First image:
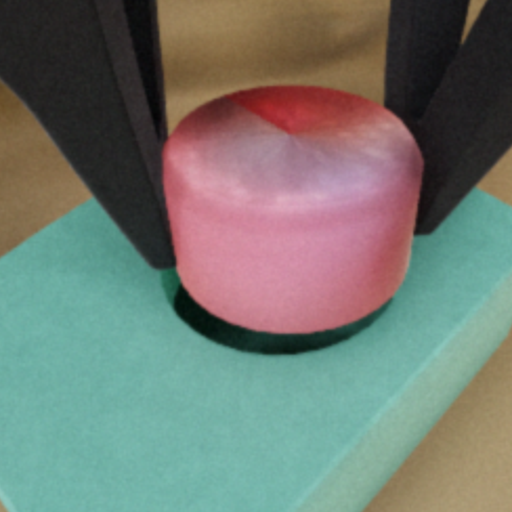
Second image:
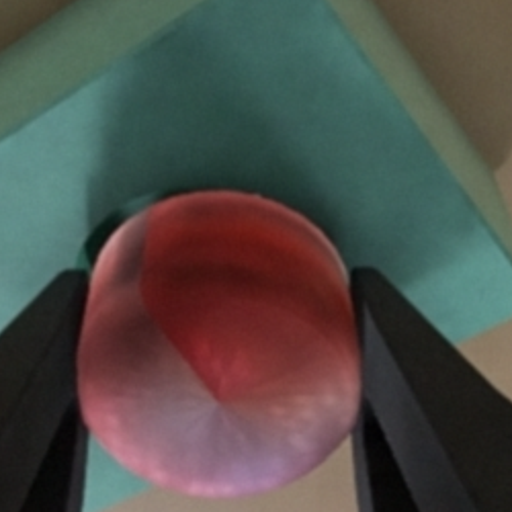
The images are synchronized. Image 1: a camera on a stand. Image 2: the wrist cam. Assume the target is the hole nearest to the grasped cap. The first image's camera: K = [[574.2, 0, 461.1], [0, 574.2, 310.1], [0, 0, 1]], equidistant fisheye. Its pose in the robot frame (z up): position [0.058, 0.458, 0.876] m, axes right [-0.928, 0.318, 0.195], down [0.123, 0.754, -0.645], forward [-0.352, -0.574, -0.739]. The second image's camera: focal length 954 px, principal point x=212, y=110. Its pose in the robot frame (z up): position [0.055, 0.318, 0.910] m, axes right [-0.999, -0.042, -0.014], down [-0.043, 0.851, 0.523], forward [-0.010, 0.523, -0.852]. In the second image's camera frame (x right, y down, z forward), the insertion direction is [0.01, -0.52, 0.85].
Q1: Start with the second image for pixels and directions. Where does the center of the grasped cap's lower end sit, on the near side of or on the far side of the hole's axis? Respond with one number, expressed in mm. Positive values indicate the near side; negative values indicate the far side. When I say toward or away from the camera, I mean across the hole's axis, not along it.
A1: +0.2
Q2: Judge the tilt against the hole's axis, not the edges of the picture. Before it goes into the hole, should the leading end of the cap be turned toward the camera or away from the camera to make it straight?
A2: toward
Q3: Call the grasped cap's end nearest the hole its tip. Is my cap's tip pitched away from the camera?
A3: Yes.
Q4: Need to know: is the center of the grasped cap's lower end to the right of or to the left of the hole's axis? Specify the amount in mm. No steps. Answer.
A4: right, 1.7 mm
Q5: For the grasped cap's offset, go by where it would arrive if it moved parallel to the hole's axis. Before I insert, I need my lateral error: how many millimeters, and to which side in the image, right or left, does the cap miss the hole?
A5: 1.7 mm, right
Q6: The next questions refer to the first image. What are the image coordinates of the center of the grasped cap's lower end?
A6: x=291, y=244
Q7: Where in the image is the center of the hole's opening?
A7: x=280, y=254
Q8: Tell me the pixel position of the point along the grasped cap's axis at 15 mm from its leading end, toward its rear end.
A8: x=291, y=149
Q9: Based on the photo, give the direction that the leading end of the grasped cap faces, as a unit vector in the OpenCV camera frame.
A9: [-0.18, 0.69, 0.70]
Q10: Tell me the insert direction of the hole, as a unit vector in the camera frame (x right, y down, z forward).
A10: [-0.20, 0.64, 0.74]
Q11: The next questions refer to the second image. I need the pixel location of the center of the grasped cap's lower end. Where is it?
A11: x=220, y=301
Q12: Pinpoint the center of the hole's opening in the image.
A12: x=207, y=295
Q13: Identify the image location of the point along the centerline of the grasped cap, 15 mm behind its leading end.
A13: x=220, y=388
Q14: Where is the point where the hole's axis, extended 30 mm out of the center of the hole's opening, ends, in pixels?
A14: x=201, y=504
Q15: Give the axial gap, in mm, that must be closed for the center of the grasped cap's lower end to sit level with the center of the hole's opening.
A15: 1.3 mm
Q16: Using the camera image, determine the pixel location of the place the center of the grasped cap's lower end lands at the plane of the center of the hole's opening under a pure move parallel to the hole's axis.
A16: x=220, y=294
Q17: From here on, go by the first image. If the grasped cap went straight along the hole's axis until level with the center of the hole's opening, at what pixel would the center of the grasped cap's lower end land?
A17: x=291, y=251
